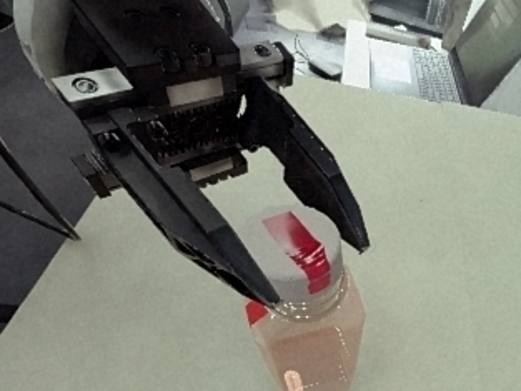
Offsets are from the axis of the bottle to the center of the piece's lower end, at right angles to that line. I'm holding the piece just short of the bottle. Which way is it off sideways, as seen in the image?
Left.
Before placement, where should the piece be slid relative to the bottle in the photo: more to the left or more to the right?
It should be slid more to the right.
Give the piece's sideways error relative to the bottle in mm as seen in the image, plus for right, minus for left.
-3.1 mm
